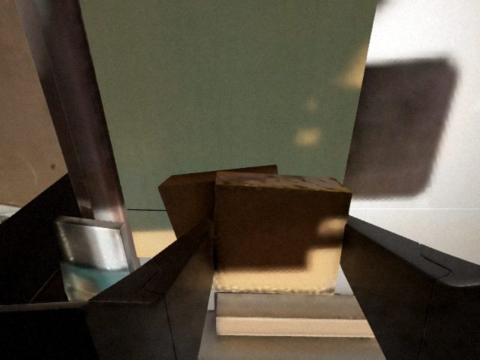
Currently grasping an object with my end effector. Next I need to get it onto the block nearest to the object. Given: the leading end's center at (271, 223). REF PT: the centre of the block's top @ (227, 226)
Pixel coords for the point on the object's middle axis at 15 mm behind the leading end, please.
(275, 248)
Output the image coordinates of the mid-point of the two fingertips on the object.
(266, 229)
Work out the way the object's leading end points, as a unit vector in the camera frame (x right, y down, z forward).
[0.02, -0.44, 0.90]
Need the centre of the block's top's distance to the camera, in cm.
11.9 cm
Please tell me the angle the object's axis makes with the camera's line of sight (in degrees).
35.5°
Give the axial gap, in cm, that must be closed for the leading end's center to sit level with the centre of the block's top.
0.3 cm
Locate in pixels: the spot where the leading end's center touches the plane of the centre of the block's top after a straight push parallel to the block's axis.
(270, 219)
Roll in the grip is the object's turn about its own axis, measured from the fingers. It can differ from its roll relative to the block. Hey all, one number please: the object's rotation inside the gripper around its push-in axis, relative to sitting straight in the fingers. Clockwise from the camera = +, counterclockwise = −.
7.0°
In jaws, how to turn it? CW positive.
-7.0°
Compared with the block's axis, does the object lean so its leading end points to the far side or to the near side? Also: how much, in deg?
far side, 0.9°
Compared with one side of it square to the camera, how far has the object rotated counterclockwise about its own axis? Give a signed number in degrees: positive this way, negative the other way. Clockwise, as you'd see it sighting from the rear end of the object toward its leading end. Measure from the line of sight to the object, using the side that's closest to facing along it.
-13.1
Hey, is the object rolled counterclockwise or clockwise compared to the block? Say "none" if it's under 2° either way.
clockwise
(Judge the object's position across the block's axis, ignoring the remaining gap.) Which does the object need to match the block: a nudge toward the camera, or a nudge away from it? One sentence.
It needs a nudge away from the camera.
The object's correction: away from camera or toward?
Away from the camera.
